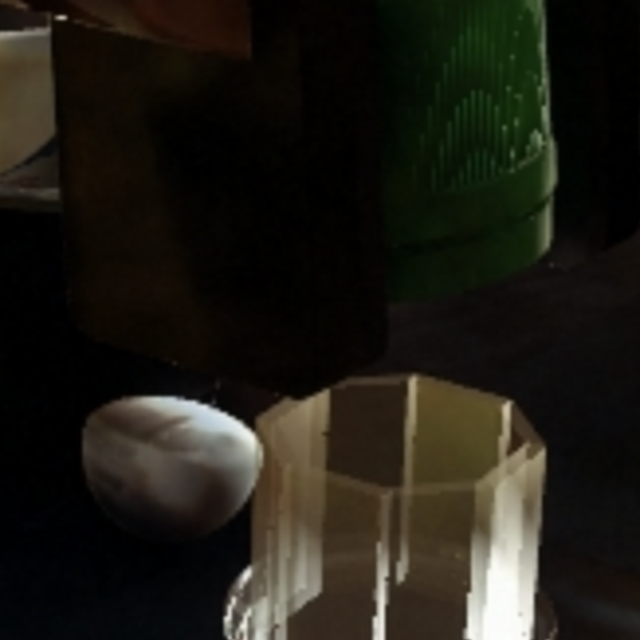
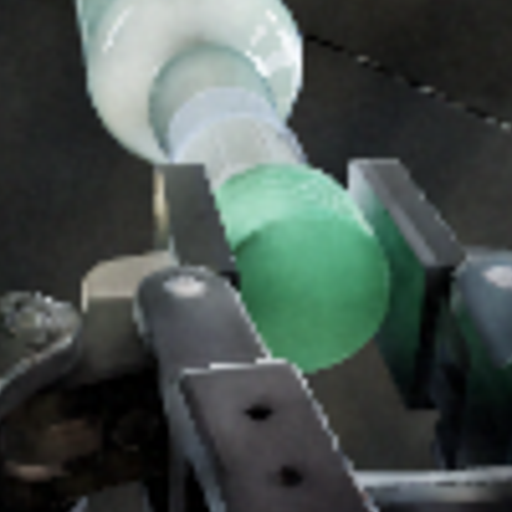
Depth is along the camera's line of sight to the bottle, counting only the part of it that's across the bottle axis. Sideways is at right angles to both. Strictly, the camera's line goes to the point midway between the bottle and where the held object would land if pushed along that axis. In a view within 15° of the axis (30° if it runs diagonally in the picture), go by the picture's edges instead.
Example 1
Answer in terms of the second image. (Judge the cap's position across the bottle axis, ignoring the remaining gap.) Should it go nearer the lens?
No
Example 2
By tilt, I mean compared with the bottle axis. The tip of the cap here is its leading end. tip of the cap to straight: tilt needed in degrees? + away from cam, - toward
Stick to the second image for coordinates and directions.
-7°
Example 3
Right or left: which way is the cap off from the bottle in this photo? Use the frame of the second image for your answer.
It's off to the right.
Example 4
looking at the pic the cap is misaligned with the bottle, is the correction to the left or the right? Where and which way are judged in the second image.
to the left
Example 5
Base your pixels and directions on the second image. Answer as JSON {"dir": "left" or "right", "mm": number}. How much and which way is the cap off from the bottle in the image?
{"dir": "right", "mm": 1.8}
